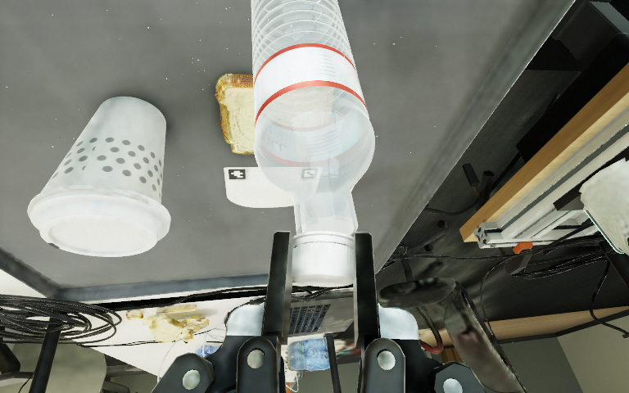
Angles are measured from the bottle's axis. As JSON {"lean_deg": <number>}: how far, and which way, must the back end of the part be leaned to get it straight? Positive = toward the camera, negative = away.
{"lean_deg": 6}

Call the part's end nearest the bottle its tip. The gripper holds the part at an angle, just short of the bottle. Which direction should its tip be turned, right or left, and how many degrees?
Left, 10 degrees

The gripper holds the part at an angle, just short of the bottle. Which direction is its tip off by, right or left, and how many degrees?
Right, 10 degrees

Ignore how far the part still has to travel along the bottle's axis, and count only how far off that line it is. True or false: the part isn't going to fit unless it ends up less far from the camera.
False

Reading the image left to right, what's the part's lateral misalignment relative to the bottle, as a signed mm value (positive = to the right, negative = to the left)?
-2.2 mm

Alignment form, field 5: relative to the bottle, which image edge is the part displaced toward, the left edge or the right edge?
Left edge
